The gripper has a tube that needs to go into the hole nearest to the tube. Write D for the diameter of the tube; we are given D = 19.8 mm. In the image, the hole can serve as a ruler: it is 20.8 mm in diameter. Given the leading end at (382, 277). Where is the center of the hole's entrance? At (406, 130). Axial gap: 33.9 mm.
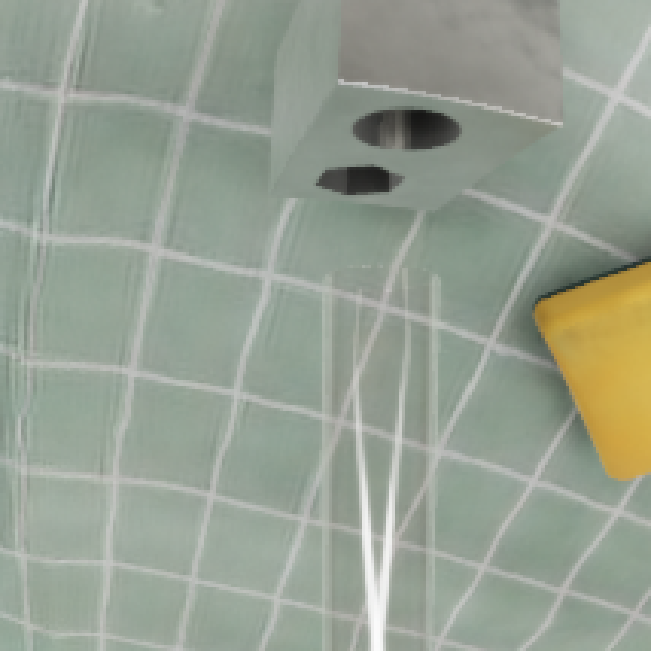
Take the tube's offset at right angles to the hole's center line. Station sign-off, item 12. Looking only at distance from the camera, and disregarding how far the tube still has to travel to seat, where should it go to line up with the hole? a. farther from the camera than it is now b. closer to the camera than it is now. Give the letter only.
a
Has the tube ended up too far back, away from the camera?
No
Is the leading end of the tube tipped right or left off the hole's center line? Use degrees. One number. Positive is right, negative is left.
0.3
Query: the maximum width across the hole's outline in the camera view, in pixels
110 px
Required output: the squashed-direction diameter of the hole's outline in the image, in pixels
42 px
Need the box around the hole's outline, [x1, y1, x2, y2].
[351, 108, 461, 150]
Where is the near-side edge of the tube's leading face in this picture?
(381, 263)
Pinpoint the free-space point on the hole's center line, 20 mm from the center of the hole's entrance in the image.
(405, 221)
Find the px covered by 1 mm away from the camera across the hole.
2.0
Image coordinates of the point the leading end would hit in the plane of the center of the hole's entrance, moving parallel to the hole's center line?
(385, 108)
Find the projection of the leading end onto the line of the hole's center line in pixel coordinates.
(404, 289)
